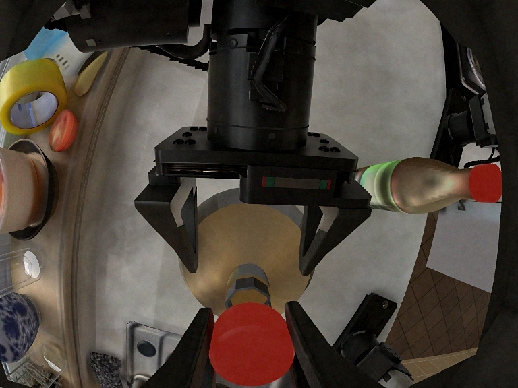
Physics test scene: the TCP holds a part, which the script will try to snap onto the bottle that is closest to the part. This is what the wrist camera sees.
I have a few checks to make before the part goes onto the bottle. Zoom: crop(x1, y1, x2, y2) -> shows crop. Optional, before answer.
crop(200, 248, 340, 388)
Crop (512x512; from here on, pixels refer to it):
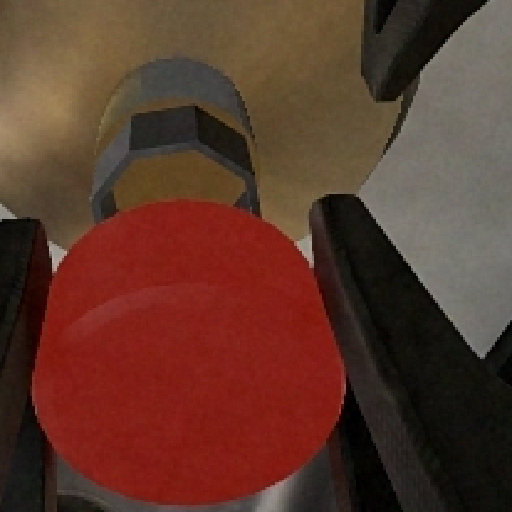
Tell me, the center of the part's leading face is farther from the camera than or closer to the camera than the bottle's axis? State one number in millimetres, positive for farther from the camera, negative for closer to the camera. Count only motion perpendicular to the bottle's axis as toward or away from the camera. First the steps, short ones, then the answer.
Leading end at (183, 307), bottle at (178, 219)
Gap along the axis ≈ 29.3 mm
Pushed straight on, it lands at (179, 204)
Its miss has a component of 14.6 px closer to the camera
Scale that way ≈ 5.81 px/mm
Offset = 14.6 / 5.81 = 2.5 mm
=> -2.5
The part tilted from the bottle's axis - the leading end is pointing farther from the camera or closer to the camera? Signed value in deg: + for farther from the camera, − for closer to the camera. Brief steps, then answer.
If it were straight, the part would be seen about 33° from end-on
It's seen about 33° from end-on
Its back end leans 33 - 33 = 0°
=> 0
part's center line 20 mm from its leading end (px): (190, 409)
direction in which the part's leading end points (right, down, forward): [-0.06, -0.01, 1.00]
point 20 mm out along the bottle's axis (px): (180, 286)
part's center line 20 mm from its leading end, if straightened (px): (188, 408)
